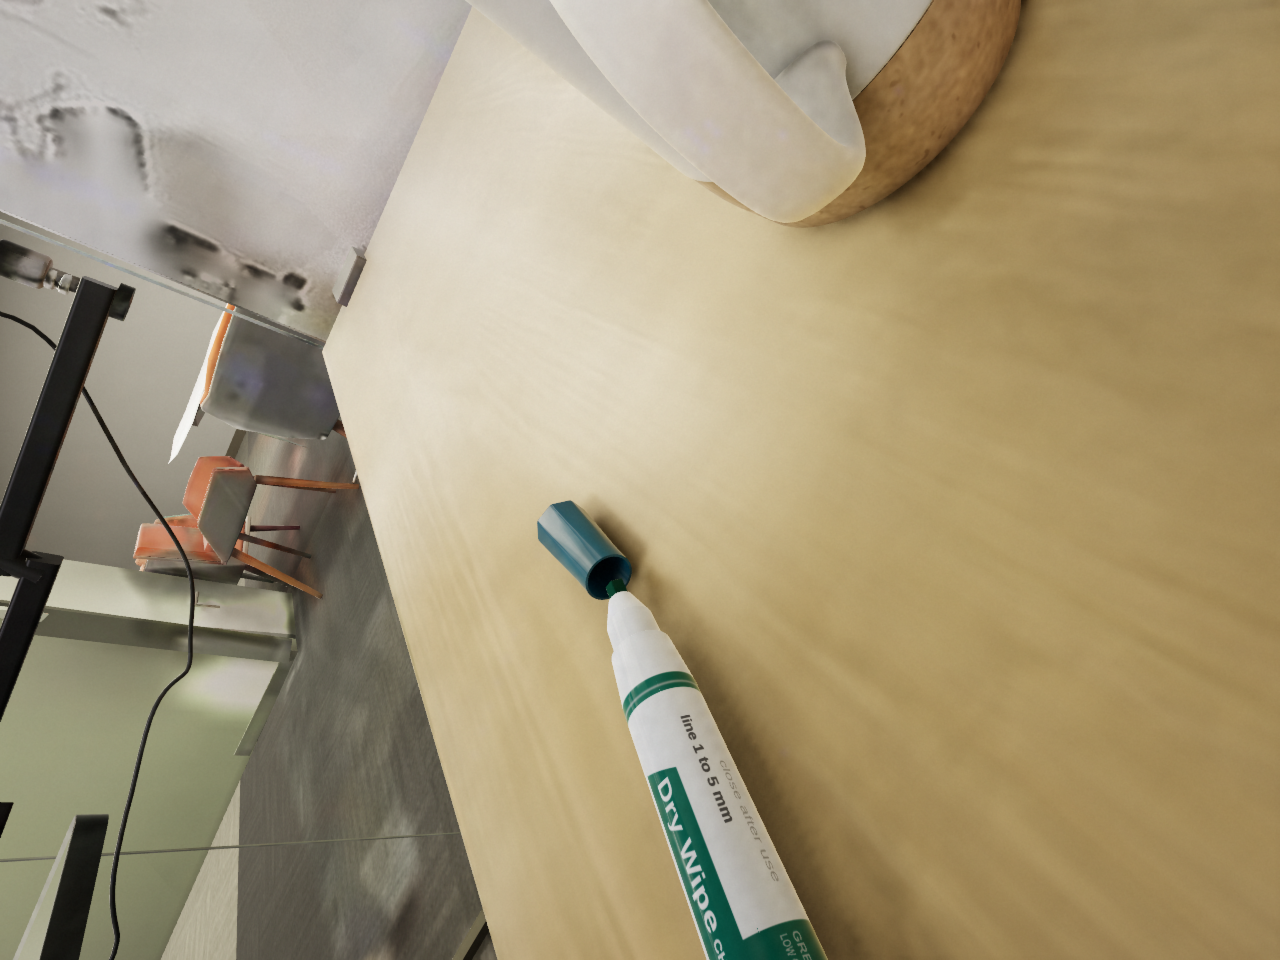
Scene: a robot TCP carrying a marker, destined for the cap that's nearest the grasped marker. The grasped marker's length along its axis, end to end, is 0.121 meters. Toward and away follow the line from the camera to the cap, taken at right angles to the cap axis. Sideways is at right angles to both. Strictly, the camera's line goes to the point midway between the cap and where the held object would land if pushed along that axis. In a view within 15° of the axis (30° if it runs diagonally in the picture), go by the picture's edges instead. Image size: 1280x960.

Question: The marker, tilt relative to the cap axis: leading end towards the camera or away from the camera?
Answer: Towards

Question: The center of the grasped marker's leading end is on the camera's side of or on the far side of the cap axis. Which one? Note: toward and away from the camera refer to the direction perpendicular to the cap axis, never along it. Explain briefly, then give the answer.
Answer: Leading end at [615, 580], cap at [609, 577]
Gap along the axis ≈ 5.3 mm
Pushed straight in, it lands at [606, 570]
Its miss has a component of 6.6 px towards the camera
Scale that way ≈ 2.73 px/mm
Offset = 6.6 / 2.73 = 2.4 mm
Answer: Camera's side

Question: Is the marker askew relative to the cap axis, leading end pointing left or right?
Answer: Right

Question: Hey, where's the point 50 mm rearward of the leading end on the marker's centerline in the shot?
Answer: [682, 744]

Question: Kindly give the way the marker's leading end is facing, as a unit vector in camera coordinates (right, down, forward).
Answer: [-0.32, -0.59, 0.74]

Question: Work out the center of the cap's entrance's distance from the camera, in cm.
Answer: 18.4 cm

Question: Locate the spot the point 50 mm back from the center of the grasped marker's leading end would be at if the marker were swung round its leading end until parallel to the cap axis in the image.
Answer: [722, 697]

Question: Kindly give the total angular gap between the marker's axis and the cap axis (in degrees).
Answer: 16°
